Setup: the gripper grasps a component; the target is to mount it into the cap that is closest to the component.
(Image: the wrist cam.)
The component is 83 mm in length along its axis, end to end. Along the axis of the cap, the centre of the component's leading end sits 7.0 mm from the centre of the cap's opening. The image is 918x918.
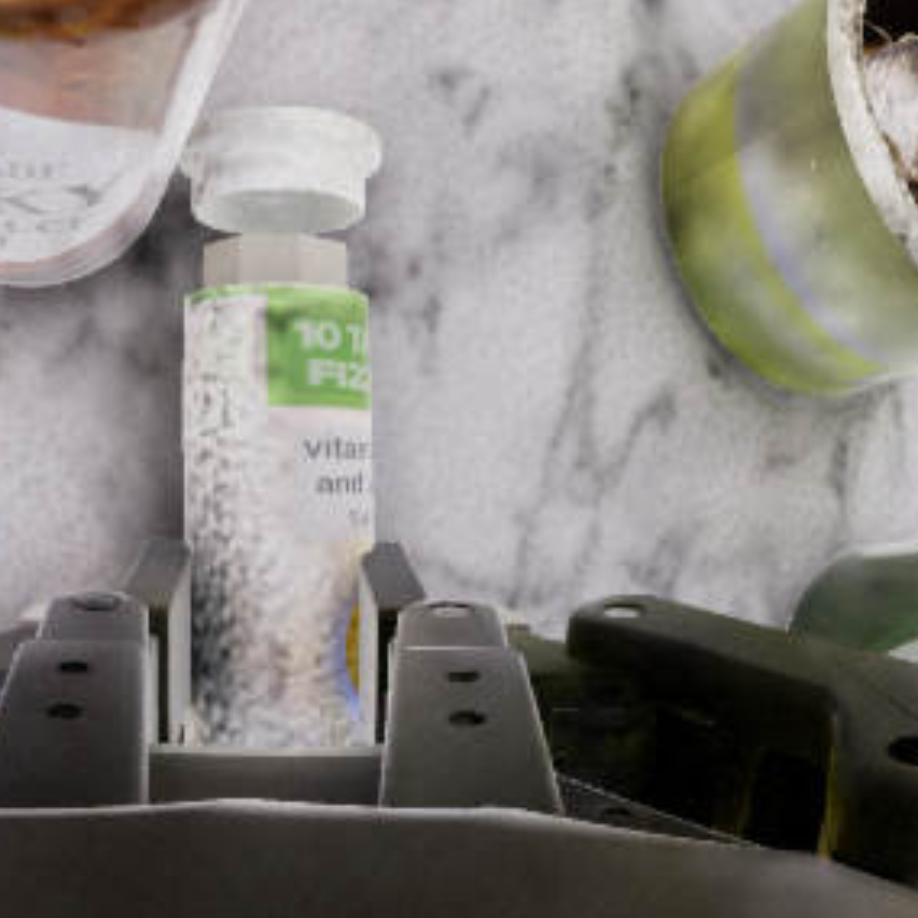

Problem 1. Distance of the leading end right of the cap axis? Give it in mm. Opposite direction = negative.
0
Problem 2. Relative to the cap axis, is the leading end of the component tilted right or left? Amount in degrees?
0.1° left
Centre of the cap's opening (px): [278, 213]
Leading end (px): [276, 250]
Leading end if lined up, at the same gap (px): [278, 254]
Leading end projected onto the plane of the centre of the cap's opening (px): [276, 209]
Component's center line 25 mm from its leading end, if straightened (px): [276, 406]
